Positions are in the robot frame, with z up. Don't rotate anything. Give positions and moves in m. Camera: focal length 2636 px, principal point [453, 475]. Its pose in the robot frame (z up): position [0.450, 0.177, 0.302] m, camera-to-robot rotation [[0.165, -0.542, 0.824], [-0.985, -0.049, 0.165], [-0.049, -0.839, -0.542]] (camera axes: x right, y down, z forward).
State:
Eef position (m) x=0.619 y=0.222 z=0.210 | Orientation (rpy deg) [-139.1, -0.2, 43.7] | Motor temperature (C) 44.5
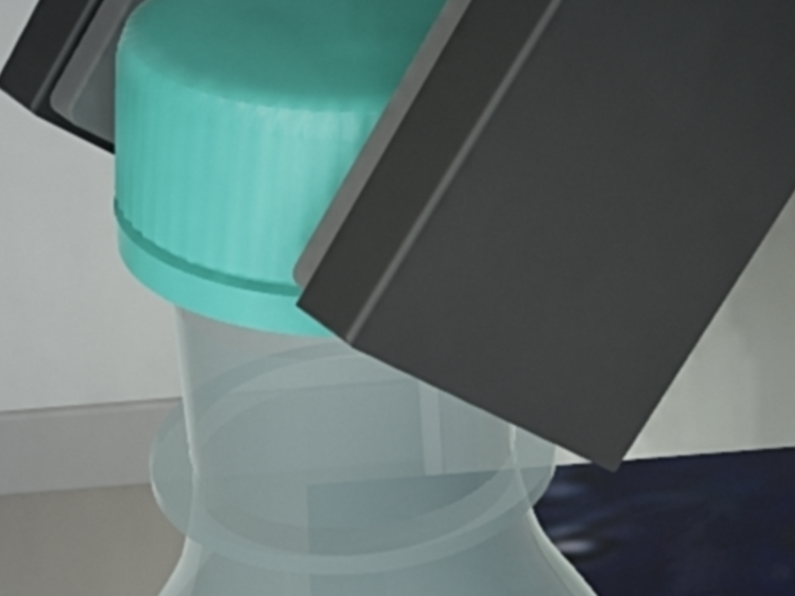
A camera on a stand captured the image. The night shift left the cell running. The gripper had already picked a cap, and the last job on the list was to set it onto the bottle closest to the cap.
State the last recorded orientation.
[-139.1, -0.2, 43.7]

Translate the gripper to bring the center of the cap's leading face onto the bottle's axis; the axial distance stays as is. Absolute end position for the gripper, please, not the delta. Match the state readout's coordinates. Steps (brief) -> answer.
Now at x=0.619 y=0.222 z=0.210
Move by x=-0.001 y=0.000 z=0.000
x: 0.619 - 0.001 = 0.618
y: 0.222 + 0.000 = 0.222
z: 0.210 + 0.000 = 0.210
Answer: x=0.618 y=0.222 z=0.210

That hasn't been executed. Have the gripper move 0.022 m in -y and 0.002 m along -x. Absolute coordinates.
x=0.617 y=0.200 z=0.210
